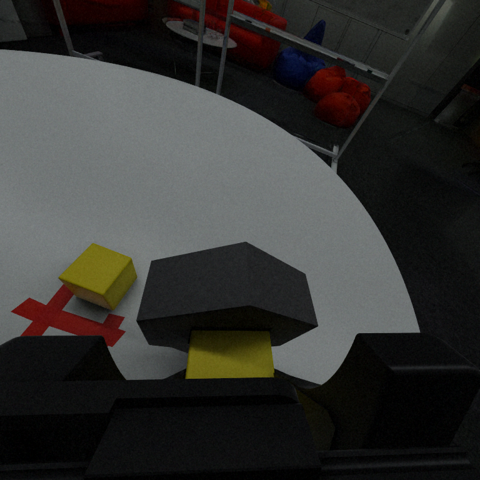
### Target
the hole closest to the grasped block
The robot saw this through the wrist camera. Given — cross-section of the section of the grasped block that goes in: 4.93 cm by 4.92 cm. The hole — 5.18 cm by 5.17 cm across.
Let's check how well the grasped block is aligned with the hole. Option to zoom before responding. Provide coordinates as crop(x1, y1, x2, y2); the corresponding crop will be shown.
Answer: crop(160, 240, 330, 410)
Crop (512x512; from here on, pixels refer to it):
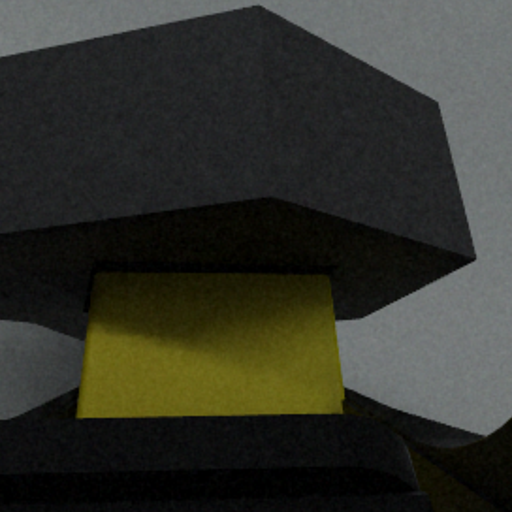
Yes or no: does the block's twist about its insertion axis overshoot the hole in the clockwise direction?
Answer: No
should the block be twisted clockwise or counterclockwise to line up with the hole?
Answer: clockwise
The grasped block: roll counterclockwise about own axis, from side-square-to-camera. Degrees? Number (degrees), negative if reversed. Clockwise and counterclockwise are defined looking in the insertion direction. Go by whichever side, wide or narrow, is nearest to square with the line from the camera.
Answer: -6
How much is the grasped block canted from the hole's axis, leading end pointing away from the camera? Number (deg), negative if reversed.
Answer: 8
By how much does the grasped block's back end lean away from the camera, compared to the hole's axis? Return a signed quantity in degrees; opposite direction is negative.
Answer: -8
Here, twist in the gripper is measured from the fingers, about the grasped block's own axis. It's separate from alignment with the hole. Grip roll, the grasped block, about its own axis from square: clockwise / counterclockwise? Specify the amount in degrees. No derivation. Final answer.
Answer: clockwise, 6 deg
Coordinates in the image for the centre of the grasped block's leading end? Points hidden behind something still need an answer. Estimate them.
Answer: (202, 311)
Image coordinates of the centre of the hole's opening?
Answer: (198, 291)
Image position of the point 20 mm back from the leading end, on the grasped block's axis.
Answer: (202, 411)
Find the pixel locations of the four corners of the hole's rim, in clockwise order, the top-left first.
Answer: (93, 260), (339, 266), (273, 314), (82, 312)
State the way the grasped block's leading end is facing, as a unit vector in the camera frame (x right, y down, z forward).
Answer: [-0.04, -0.71, 0.70]
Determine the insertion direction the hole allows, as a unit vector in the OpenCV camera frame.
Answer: [-0.04, -0.80, 0.60]
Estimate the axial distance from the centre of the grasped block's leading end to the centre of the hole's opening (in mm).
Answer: 4.1 mm
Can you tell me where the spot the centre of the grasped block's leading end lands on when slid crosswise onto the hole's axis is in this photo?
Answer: (198, 310)
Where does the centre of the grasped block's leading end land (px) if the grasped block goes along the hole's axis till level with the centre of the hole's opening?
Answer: (202, 292)
